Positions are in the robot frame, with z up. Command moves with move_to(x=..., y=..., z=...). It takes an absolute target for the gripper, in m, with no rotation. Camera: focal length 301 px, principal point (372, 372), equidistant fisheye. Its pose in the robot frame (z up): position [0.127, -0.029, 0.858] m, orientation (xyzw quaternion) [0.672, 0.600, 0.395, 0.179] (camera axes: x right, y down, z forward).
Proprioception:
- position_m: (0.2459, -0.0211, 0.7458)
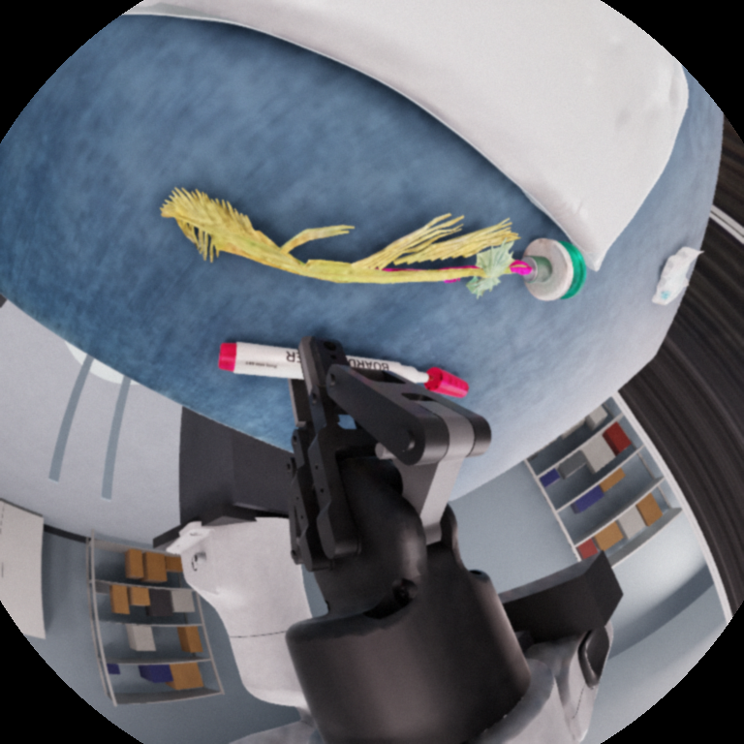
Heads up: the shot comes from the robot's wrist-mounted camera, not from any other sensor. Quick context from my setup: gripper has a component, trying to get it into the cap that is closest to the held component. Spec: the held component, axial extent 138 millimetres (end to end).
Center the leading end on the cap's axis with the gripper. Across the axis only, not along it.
move_to(x=0.2463, y=-0.0214, z=0.7455)
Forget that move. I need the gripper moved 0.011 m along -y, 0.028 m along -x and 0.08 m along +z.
move_to(x=0.2179, y=-0.0321, z=0.8258)
